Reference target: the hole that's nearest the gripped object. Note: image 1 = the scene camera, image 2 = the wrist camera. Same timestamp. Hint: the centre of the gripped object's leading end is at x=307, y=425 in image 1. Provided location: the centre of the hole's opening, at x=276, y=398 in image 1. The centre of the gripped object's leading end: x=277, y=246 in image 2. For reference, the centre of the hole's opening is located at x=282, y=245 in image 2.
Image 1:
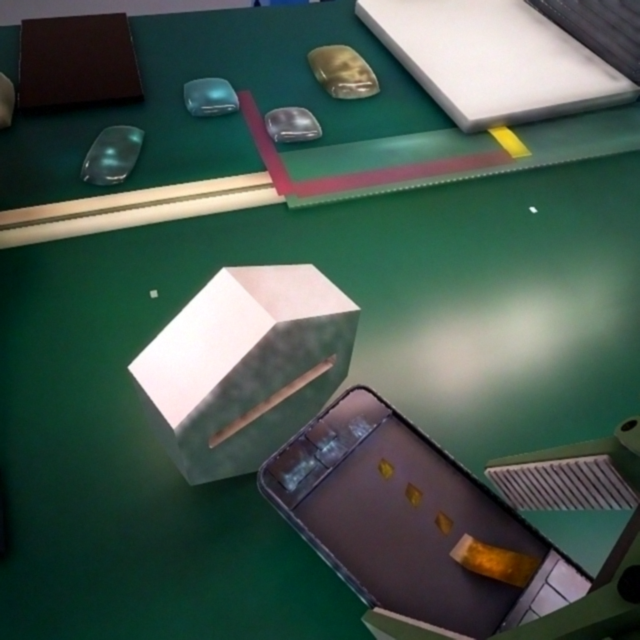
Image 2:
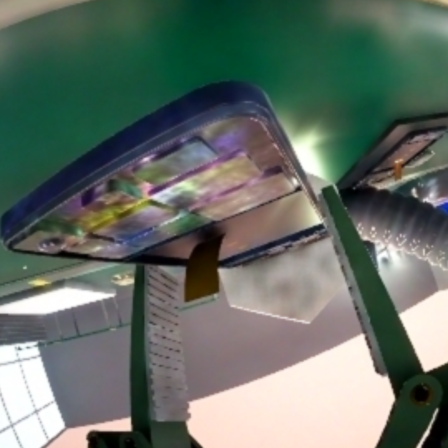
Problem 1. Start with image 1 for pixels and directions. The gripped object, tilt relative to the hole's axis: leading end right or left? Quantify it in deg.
5° left

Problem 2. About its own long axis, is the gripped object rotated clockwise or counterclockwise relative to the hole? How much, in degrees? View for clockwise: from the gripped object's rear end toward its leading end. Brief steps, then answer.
Across its leading end, its midline runs from x=256, y=471 to x=353, y=384
Matched to the hole, that would run from x=256, y=471 to x=353, y=384
So it's rolled about 0°
Final answer: 0°

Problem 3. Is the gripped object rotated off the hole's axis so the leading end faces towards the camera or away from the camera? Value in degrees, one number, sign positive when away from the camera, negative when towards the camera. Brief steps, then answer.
If it were straight, the gripped object would be seen about 71° from end-on
It's seen about 75° from end-on
Its rear end leans 75 - 71 = 4° away from the camera, so its leading end points towards the camera
Final answer: -4

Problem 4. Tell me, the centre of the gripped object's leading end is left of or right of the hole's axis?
right

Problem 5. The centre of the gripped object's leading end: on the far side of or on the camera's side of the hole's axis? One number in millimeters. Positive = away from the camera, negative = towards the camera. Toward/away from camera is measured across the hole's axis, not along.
-1.3

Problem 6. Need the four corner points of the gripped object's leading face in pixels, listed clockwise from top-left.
x=255, y=468, x=354, y=381, x=352, y=388, x=256, y=474

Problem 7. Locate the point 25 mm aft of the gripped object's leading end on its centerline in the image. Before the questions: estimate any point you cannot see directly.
x=345, y=461

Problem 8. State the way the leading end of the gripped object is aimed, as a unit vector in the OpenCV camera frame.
[-0.72, -0.59, 0.37]

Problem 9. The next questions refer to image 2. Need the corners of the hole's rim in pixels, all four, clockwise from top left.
x=231, y=255, x=330, y=220, x=335, y=234, x=235, y=269

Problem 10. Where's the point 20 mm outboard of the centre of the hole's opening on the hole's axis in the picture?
x=279, y=243

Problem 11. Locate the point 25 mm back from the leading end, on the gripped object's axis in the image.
x=268, y=243

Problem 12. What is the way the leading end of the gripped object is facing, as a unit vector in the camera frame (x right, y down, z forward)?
[0.22, 0.18, 0.96]

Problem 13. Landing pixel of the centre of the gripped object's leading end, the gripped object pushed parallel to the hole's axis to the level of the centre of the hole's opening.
x=281, y=249

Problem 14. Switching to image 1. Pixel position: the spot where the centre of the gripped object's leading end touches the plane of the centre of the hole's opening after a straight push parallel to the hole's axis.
x=279, y=394
